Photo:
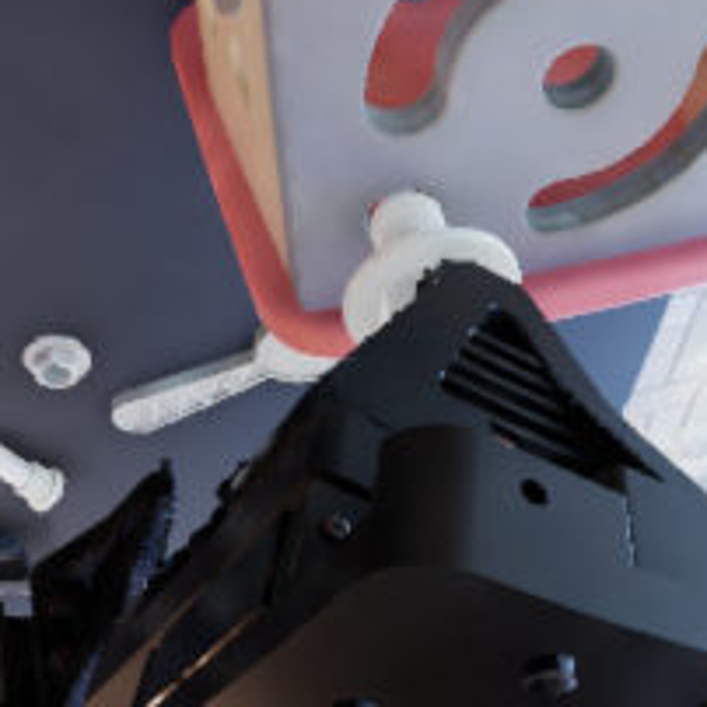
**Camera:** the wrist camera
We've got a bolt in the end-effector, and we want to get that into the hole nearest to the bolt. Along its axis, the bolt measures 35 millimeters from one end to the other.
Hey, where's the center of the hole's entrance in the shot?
(402, 218)
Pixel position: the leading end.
(402, 214)
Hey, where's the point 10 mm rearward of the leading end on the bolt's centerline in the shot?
(414, 247)
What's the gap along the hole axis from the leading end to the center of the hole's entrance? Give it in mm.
0.6 mm
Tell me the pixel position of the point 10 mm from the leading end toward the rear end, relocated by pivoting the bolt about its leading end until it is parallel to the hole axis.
(414, 247)
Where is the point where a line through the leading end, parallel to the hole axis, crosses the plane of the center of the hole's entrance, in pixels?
(401, 212)
